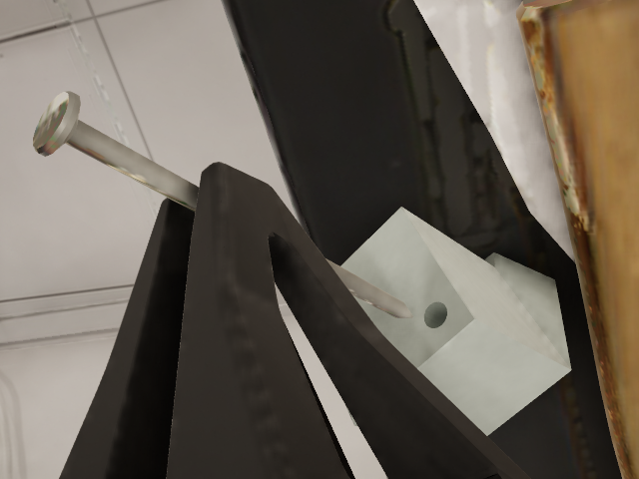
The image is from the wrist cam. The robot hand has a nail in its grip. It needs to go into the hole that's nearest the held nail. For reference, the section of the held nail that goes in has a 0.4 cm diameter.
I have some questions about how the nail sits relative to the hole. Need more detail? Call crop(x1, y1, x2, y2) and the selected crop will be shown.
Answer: crop(330, 210, 480, 360)
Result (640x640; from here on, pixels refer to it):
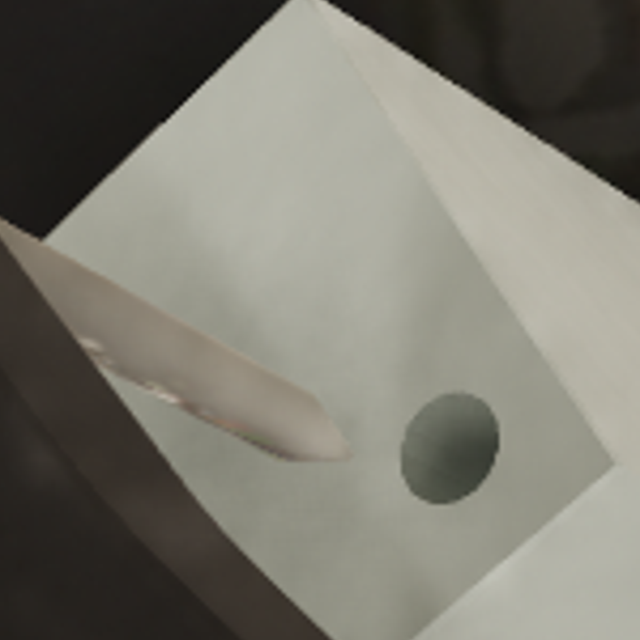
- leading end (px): (346, 455)
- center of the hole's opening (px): (448, 447)
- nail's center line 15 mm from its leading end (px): (169, 359)
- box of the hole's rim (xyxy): [400, 392, 499, 504]
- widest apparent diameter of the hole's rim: 117 px
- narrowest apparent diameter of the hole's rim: 93 px
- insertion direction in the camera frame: [0.67, 0.35, 0.65]
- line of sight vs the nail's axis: 40°
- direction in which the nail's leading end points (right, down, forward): [0.66, 0.39, 0.64]
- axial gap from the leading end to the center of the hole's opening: 3.8 mm
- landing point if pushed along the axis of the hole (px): (388, 475)
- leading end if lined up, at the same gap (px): (407, 427)

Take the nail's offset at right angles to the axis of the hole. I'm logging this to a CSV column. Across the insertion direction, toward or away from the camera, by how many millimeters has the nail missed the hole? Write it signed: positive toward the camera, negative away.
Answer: -2.8

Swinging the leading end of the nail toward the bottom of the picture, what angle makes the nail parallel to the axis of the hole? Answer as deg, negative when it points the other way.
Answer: -2

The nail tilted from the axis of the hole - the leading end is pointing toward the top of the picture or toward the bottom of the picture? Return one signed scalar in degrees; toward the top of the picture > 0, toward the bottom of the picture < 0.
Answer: -2

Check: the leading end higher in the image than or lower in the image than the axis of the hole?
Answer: lower

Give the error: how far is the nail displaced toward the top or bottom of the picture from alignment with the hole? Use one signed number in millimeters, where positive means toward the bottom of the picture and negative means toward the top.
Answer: +2.7 mm
